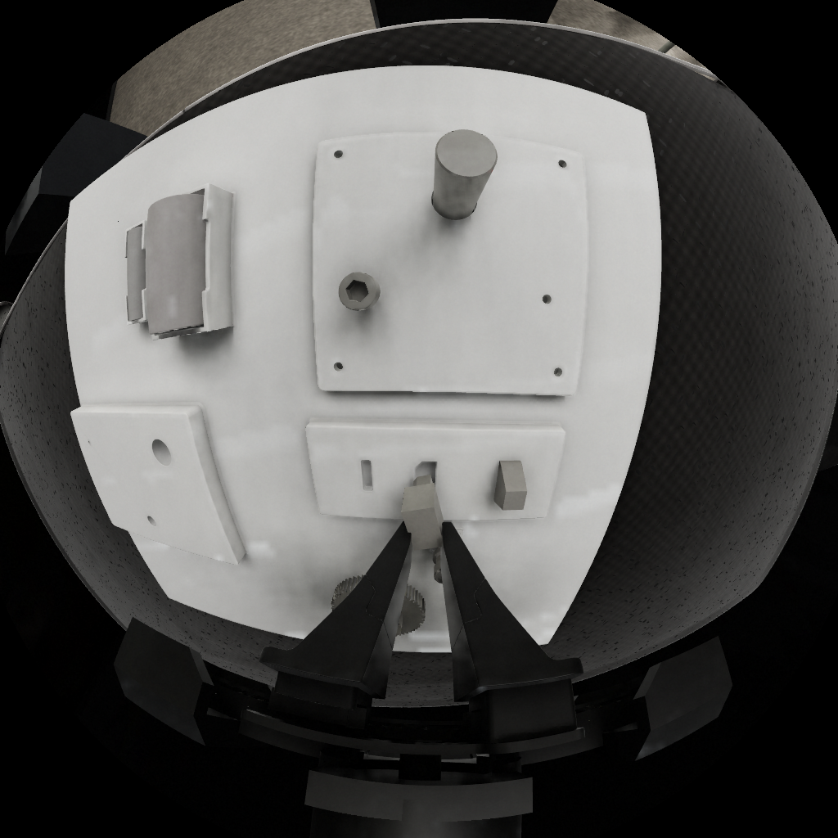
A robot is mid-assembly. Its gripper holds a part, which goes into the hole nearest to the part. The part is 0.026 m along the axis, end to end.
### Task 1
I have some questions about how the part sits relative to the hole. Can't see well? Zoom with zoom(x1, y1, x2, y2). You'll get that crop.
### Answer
zoom(360, 430, 490, 560)
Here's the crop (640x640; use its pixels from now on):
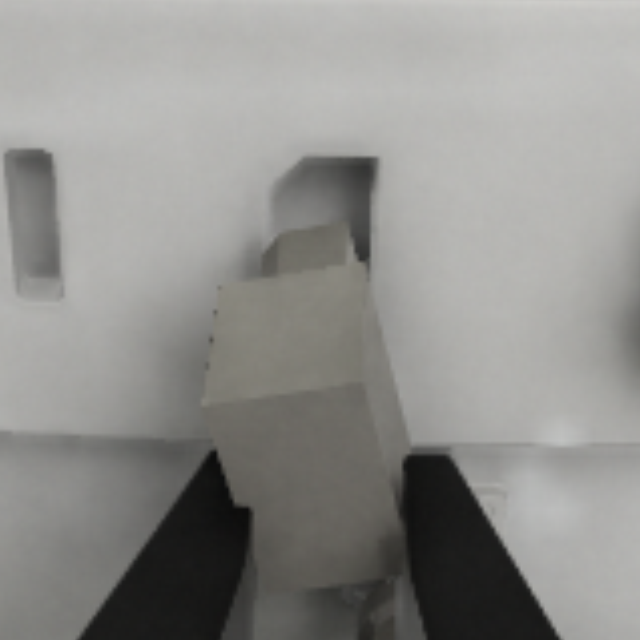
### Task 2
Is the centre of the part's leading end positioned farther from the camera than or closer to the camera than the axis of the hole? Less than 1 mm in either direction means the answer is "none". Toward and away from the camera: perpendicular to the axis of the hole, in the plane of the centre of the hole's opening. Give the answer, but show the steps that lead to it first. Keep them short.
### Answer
Leading end at [322, 302], hole at [319, 245]
Gap along the axis ≈ 3.9 mm
Pushed straight in, it lands at [322, 279]
Its miss has a component of 33.3 px farther from the camera
Scale that way ≈ 9.02 px/mm
Offset = 33.3 / 9.02 = 3.7 mm
=> Farther
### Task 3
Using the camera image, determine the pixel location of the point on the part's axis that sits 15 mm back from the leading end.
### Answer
[316, 407]
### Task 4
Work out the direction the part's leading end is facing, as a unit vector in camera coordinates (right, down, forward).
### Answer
[0.05, -0.39, 0.92]
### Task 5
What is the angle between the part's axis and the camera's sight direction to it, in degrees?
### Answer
36
